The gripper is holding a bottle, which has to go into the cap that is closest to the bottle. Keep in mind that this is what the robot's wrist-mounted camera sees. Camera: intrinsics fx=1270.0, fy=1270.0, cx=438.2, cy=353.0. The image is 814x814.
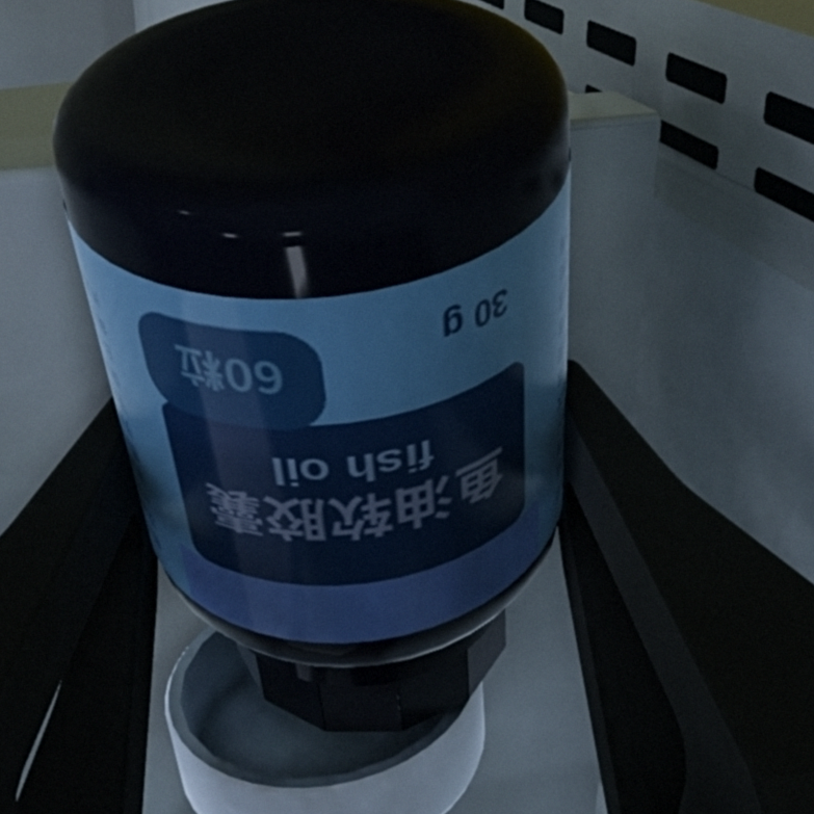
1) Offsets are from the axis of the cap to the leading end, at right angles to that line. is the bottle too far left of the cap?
no
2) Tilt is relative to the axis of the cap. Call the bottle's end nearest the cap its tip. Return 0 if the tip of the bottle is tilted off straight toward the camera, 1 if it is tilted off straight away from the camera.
1
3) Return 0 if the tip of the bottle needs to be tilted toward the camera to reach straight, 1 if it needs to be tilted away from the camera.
0
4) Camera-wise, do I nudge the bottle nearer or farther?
nearer
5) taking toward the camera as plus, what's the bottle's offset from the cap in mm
-3 mm
